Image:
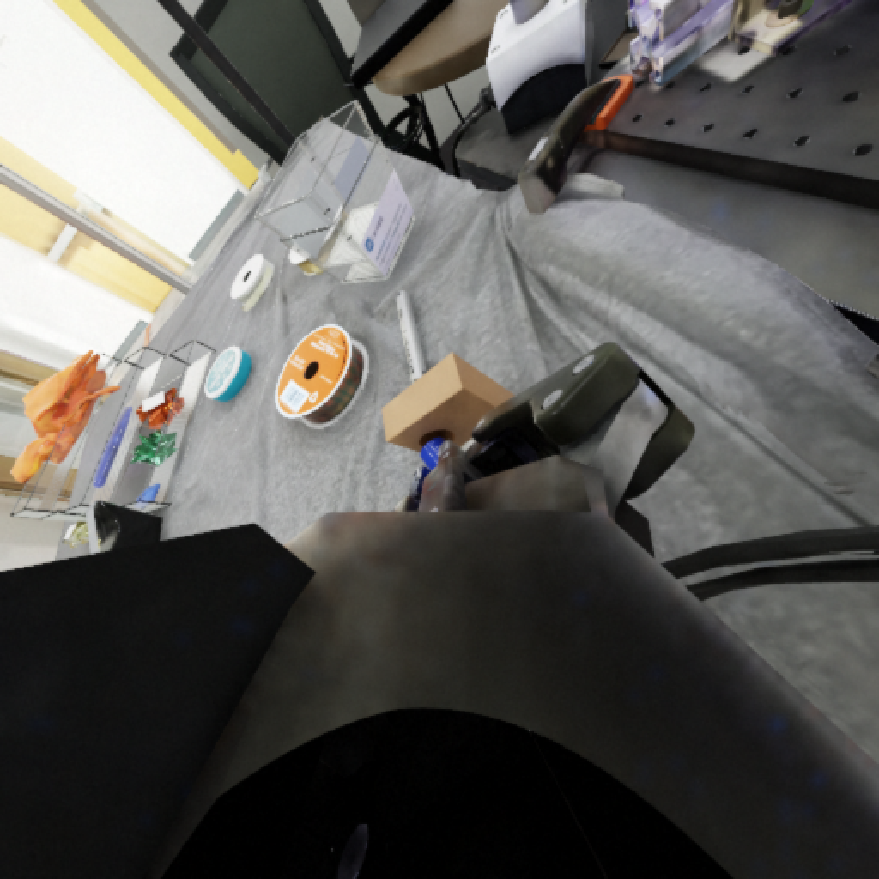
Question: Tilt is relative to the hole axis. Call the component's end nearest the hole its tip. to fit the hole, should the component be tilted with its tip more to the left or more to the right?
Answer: right
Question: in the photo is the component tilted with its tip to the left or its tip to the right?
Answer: left
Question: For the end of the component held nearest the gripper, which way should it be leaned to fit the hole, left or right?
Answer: left
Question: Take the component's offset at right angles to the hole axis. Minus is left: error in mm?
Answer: -4 mm
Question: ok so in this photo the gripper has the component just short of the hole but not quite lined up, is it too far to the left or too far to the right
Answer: too far to the left
